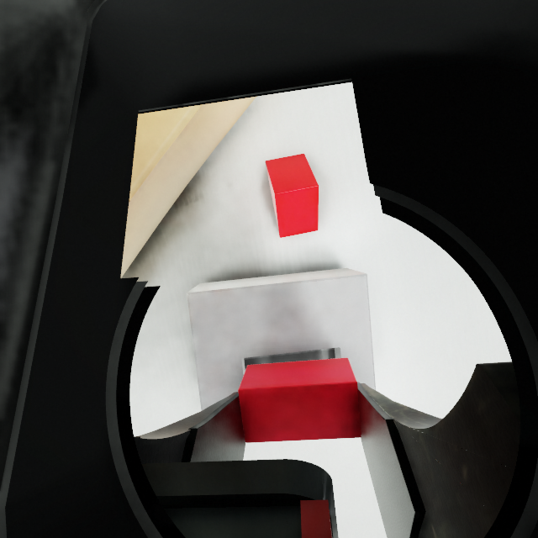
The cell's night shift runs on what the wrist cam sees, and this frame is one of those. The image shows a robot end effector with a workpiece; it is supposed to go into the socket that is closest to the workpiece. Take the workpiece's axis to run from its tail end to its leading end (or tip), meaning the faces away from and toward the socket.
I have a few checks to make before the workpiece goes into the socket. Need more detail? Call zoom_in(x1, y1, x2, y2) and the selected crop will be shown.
zoom_in(190, 250, 380, 440)
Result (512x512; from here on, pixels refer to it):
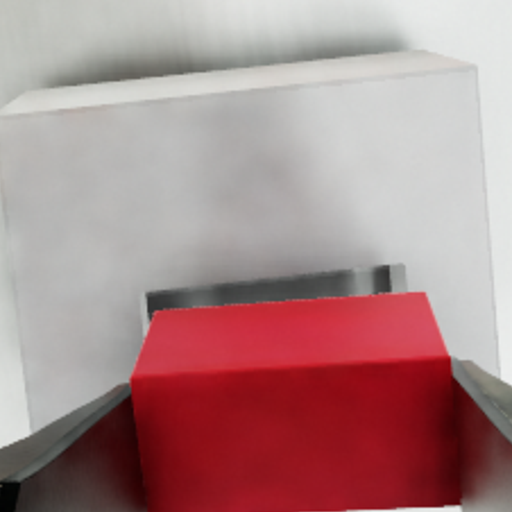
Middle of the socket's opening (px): (279, 345)
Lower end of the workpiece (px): (294, 363)
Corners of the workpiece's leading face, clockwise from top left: (153, 309), (426, 289), (438, 418), (170, 433)
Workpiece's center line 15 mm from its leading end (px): (295, 406)
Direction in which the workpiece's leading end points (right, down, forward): [0.09, -0.13, 0.99]
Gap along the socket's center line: 12.1 mm
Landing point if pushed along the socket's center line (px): (287, 336)
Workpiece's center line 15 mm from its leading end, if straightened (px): (306, 402)
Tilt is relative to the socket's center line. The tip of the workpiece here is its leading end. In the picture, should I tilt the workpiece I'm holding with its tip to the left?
Yes
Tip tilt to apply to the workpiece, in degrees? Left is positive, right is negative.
+8°
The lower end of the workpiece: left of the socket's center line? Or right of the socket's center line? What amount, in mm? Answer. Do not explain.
2.0 mm right
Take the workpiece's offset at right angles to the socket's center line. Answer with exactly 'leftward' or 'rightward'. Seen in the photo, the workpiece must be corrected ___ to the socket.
leftward
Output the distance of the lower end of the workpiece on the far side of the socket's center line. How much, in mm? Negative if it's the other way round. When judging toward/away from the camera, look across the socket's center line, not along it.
-1.4
